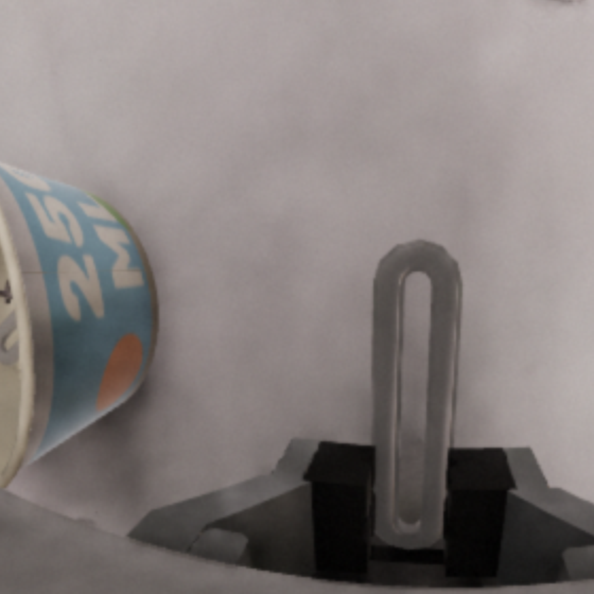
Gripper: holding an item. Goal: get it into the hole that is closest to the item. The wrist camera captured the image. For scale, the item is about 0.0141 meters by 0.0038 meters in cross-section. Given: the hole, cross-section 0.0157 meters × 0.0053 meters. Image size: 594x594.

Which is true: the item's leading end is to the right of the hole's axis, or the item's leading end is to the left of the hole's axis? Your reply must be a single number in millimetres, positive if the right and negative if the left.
0.2
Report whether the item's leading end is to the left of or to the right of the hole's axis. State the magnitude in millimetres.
0.2 mm right
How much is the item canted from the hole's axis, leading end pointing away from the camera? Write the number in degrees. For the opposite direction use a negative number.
6.5
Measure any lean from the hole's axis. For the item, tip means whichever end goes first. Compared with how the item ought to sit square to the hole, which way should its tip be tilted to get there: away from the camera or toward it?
Toward it
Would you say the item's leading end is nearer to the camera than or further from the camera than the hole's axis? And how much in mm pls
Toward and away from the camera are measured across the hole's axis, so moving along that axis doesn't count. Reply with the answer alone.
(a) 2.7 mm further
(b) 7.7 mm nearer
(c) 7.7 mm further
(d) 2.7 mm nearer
a
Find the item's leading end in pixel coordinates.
[408, 546]
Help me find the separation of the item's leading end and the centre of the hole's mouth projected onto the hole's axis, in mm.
0.4
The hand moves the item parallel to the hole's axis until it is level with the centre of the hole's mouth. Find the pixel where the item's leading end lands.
[408, 547]
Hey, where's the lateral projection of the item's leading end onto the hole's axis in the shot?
[407, 553]
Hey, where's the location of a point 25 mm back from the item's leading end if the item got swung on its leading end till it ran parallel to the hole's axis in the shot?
[413, 433]
